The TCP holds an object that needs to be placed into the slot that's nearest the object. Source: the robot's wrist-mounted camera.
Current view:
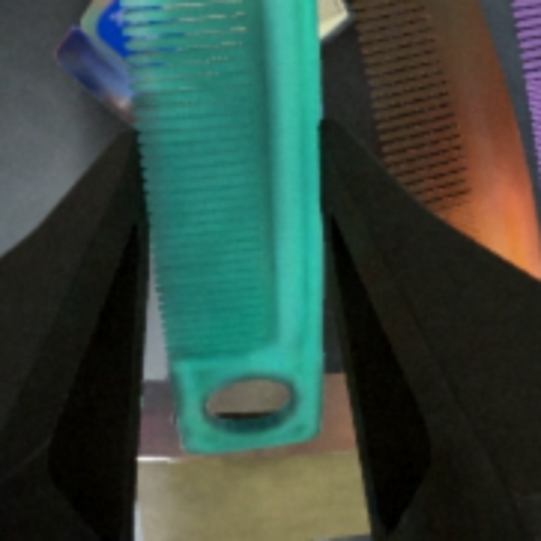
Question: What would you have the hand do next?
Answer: Tilt the object's rear end 3° to the right and 10° away from the viewer, pivoting on its leading end. Roll it 5° clockwise, as seen from its rear end. Shift the object 4.1 mm to the left and 20.5 mm away from the viewer. Then guide it straight in.
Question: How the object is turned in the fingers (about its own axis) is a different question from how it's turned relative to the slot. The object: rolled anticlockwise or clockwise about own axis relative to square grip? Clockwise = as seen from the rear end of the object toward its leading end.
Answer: anticlockwise
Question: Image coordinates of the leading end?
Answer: (252, 444)
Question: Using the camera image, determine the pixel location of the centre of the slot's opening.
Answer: (233, 418)
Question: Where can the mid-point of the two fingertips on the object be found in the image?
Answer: (230, 153)
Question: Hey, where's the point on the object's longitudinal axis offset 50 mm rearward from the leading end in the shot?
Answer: (239, 278)
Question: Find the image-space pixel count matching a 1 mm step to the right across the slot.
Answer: 4.3
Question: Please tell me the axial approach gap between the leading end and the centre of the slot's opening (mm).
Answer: 10.0 mm
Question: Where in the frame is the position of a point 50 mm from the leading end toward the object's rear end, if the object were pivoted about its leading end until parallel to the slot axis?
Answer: (252, 252)
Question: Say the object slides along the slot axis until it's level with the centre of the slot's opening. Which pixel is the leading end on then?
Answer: (252, 474)
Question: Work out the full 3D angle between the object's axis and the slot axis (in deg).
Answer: 10°
